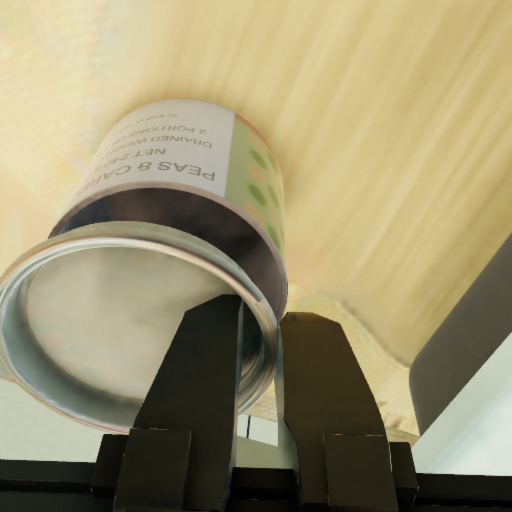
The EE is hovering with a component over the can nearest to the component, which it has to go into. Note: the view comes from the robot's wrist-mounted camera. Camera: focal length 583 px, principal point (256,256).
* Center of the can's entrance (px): (165,291)
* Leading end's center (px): (142,322)
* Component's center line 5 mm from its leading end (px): (139,337)
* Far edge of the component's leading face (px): (124,398)
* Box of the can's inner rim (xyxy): [47, 189, 280, 373]
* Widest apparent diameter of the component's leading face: 252 px
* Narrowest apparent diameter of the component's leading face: 177 px
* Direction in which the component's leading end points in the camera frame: [0.02, -0.61, 0.79]
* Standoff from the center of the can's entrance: 13 mm
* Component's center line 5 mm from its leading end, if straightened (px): (139,336)
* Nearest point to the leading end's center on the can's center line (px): (157,325)
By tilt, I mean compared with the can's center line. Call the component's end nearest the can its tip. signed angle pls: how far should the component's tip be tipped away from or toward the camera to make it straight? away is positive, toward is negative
+3°
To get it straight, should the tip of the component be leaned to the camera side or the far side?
Lean it 3° to the far side.
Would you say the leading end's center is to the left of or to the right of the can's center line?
Left
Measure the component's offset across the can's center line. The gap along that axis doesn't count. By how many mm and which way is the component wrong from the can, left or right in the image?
4 mm left
